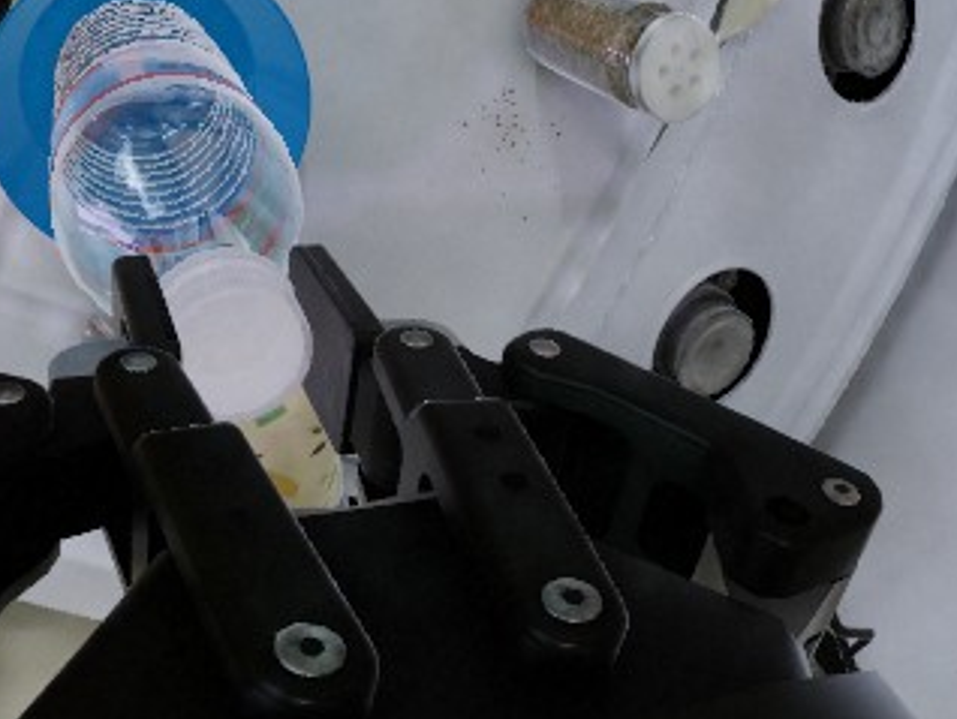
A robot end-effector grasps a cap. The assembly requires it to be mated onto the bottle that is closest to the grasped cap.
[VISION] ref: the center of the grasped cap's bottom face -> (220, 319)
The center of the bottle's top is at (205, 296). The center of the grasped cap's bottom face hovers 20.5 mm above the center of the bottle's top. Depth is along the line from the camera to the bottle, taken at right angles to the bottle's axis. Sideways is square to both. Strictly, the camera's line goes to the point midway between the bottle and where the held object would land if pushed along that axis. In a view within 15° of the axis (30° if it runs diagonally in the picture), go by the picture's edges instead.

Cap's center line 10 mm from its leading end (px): (231, 346)
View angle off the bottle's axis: 28 deg
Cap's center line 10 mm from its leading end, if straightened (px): (230, 346)
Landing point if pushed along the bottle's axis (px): (204, 272)
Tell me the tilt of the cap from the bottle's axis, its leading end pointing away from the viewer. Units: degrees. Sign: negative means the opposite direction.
0
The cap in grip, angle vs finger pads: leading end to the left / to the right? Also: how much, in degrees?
0 deg
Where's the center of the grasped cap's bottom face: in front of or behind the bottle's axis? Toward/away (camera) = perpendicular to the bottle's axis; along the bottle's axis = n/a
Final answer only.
In front
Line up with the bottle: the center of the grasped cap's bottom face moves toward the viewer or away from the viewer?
Away
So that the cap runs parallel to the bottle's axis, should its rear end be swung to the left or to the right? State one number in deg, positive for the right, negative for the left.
-2
